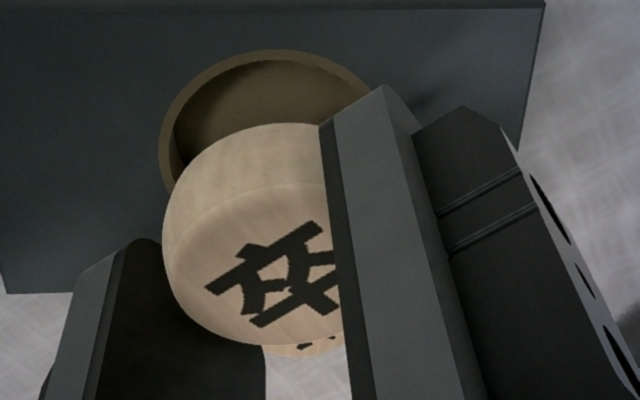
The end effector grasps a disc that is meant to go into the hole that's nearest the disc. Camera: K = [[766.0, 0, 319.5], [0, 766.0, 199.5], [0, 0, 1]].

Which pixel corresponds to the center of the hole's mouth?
[277, 158]

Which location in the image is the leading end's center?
[281, 203]

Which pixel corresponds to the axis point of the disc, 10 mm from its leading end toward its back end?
[290, 274]

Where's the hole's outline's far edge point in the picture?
[281, 243]

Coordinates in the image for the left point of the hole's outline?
[169, 163]

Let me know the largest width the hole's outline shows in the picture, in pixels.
214 px

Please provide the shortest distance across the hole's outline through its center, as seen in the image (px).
183 px

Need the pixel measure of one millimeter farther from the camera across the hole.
7.2

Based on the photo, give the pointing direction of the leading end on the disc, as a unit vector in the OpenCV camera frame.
[-0.13, -0.69, 0.71]

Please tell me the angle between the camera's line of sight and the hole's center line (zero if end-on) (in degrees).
31°

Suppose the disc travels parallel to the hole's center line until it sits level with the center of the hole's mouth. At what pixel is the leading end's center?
[278, 152]

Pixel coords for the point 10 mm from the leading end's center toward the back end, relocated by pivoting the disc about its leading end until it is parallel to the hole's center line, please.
[284, 262]

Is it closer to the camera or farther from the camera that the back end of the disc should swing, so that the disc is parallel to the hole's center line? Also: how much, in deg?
closer, 10°

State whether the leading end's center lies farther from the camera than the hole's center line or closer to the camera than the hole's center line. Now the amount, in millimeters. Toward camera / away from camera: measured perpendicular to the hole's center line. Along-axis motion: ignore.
closer, 0.9 mm

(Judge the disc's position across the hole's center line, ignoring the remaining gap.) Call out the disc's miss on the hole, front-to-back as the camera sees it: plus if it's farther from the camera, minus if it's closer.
-0.9 mm
